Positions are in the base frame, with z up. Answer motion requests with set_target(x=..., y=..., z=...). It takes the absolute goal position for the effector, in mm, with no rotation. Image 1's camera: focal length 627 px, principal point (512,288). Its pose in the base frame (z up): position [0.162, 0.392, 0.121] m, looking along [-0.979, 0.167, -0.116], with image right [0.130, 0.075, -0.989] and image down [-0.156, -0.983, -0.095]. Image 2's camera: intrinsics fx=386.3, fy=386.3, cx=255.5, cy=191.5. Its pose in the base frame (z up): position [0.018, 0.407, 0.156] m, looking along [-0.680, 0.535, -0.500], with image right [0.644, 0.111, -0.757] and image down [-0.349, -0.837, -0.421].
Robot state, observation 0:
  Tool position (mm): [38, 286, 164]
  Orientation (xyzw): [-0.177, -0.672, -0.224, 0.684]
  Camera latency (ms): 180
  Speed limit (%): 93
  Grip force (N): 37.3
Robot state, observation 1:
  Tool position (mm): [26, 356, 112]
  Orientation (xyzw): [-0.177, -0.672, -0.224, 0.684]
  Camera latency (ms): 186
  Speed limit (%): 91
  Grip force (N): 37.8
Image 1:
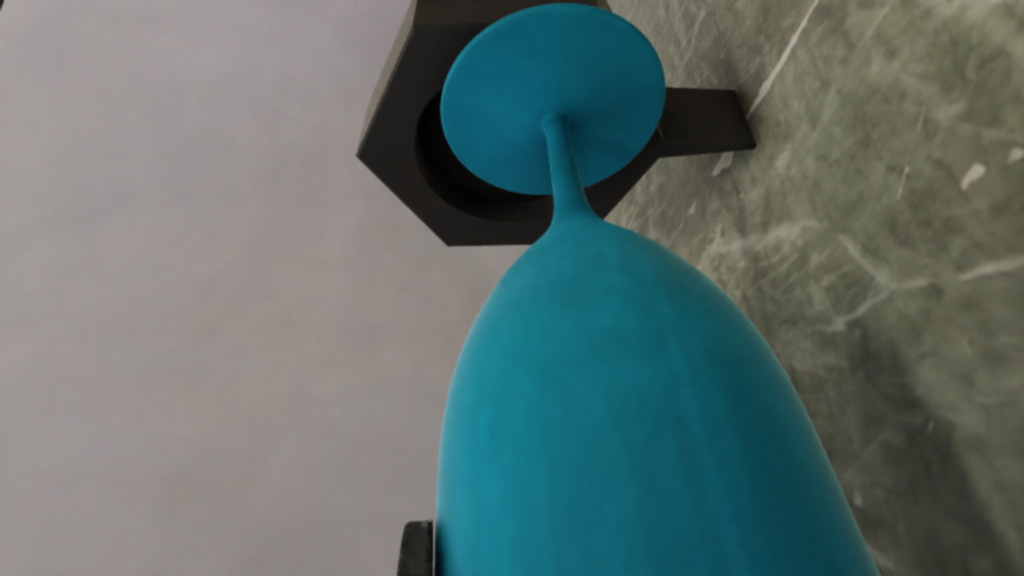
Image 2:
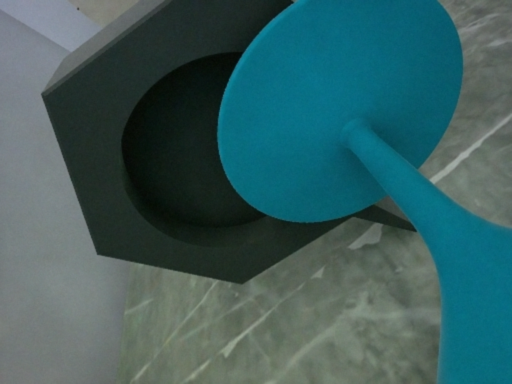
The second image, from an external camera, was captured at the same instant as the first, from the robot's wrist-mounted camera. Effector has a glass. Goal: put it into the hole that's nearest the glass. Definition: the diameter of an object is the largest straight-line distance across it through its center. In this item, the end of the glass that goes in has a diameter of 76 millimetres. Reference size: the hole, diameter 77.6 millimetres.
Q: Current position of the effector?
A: [26, 356, 112]
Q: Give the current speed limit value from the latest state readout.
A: 91%
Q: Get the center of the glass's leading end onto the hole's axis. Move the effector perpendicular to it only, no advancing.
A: set_target(x=-5, y=338, z=121)
